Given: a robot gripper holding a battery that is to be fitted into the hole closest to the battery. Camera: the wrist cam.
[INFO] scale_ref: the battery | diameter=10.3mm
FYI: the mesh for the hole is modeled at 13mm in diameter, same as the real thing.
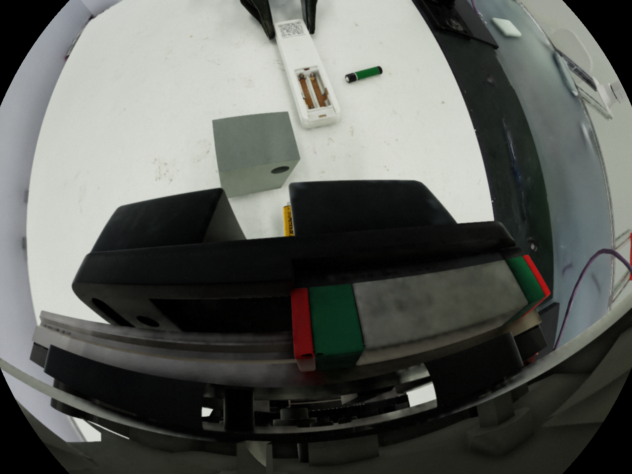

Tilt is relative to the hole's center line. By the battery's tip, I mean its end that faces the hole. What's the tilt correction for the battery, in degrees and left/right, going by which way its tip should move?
10° left
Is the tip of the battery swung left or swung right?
It's swung right.
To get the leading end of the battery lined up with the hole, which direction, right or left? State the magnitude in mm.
1 mm left
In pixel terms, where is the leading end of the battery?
(290, 206)
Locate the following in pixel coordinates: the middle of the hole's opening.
(280, 170)
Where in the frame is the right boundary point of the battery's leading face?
(297, 206)
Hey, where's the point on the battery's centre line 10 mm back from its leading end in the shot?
(290, 221)
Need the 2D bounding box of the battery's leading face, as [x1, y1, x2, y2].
[282, 205, 297, 208]
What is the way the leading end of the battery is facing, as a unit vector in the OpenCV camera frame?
[-0.07, -0.99, 0.11]
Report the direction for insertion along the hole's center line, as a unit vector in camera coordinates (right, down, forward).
[-0.25, -0.97, 0.02]
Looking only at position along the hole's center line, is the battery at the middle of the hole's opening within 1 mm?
no
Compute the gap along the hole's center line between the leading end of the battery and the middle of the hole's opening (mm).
26
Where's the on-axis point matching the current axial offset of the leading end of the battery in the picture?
(289, 206)
